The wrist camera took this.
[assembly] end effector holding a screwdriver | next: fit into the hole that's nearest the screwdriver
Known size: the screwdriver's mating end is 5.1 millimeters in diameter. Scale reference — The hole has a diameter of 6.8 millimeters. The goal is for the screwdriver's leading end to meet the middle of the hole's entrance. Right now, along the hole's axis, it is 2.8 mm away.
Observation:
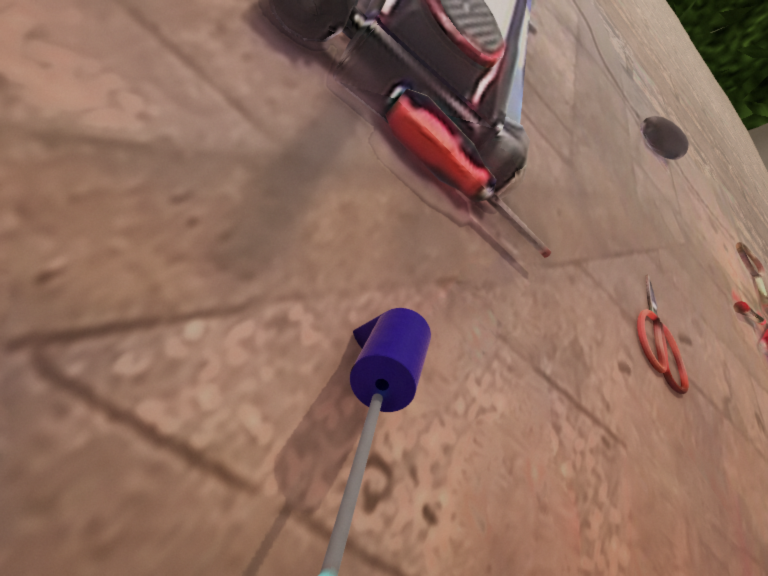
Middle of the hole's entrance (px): (382, 384)
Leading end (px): (377, 398)
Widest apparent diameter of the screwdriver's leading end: 11 px
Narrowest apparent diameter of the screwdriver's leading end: 9 px
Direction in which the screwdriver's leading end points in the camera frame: [0.14, -0.31, 0.94]
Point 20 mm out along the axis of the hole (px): (371, 410)

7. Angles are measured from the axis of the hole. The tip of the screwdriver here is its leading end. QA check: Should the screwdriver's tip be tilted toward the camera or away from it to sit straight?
The tip should be tilted 6° toward the camera.

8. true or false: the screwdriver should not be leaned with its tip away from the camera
true

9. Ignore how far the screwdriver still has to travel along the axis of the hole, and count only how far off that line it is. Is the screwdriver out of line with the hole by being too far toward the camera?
No

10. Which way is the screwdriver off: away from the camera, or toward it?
away

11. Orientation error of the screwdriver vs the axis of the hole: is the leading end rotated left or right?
Left

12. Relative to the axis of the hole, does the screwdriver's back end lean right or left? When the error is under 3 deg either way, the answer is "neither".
Right
